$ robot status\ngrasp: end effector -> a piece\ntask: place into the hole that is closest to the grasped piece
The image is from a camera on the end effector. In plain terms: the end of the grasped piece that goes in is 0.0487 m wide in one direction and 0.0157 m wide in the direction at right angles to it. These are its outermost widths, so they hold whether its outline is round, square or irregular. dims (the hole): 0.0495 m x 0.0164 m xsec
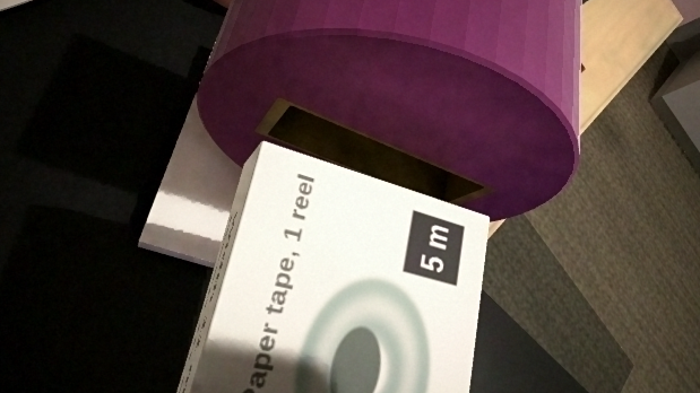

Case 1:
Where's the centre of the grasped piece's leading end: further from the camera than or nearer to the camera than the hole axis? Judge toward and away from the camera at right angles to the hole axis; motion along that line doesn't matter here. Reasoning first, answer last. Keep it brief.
Leading end at (369, 188), hole at (377, 161)
Gap along the axis ≈ 11.4 mm
Pushed straight in, it lands at (378, 139)
Its miss has a component of 21.1 px nearer to the camera
Scale that way ≈ 2.12 px/mm
Offset = 21.1 / 2.12 = 10.0 mm
Final answer: Nearer
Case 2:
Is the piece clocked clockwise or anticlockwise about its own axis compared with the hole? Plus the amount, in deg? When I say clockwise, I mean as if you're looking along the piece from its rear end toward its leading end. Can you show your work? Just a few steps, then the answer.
Across its leading end, its midline runs from (253, 149) to (467, 222)
Matched to the hole, that would run from (254, 148) to (465, 222)
So it's rolled about 2° anticlockwise
Final answer: Anticlockwise, 2°
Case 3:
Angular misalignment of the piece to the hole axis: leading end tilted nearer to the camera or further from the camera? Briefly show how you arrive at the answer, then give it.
If it were straight, the piece would be seen about 67° from end-on
It's seen about 71° from end-on
Its rear end leans 71 - 67 = 4° further from the camera, so its leading end points nearer to the camera
Final answer: Nearer
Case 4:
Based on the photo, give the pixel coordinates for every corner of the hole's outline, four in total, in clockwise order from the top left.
(290, 104), (485, 187), (443, 204), (267, 134)
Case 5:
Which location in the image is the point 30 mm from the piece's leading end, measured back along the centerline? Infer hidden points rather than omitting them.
(338, 340)
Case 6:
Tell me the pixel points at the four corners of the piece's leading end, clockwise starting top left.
(262, 135), (490, 216), (446, 227), (245, 160)
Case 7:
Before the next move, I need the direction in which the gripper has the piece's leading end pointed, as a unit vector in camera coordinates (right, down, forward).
[0.20, -0.93, 0.30]
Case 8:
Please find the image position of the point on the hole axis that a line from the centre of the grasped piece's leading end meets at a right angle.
(368, 206)
